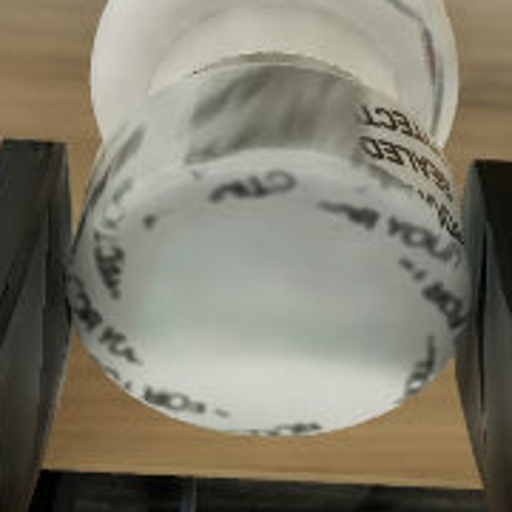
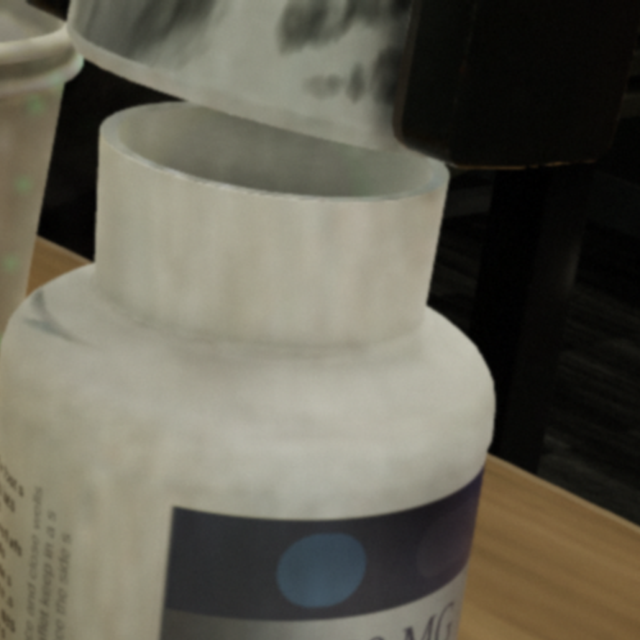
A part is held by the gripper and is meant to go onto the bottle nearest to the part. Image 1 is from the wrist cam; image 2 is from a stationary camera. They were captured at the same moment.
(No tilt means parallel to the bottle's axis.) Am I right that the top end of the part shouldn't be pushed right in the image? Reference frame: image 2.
Yes
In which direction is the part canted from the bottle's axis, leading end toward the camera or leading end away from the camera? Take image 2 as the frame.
toward
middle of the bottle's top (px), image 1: [270, 178]
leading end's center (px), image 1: [271, 201]
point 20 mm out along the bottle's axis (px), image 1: [266, 287]
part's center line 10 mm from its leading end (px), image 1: [268, 267]
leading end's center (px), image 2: [282, 101]
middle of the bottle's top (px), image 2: [276, 147]
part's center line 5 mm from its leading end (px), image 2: [295, 45]
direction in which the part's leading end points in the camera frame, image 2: [-0.26, 0.92, 0.30]
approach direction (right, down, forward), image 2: [-0.16, 0.89, 0.43]
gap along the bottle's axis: 4 mm
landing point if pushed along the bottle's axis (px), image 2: [277, 147]
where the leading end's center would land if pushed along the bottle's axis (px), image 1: [272, 180]
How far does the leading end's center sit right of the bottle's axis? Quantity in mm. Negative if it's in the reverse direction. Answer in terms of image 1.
0
